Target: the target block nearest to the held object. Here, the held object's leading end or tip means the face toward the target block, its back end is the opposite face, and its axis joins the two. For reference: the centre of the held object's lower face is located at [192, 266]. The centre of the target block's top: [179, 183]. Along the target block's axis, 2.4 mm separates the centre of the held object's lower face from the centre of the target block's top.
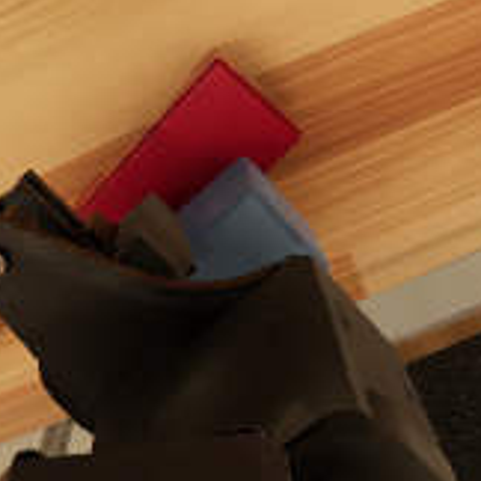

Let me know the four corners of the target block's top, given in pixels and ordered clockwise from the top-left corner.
[217, 55], [305, 135], [146, 300], [60, 230]
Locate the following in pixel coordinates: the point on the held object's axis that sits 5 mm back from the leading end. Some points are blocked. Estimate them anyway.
[192, 273]
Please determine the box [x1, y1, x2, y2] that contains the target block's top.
[60, 55, 305, 300]
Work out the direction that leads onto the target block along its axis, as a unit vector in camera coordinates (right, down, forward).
[-0.01, -0.40, 0.92]
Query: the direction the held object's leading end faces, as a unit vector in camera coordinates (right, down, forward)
[-0.04, -0.40, 0.92]
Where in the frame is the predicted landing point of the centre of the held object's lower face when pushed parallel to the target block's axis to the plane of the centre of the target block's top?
[192, 262]
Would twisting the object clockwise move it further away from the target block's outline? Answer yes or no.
Yes
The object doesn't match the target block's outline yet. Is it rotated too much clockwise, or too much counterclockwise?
It's rotated too much clockwise.
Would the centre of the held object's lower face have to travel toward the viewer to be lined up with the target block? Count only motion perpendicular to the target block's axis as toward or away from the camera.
yes
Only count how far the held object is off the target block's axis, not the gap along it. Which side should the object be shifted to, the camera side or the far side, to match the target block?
The camera side, 21.2 mm.
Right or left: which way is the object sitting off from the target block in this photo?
right
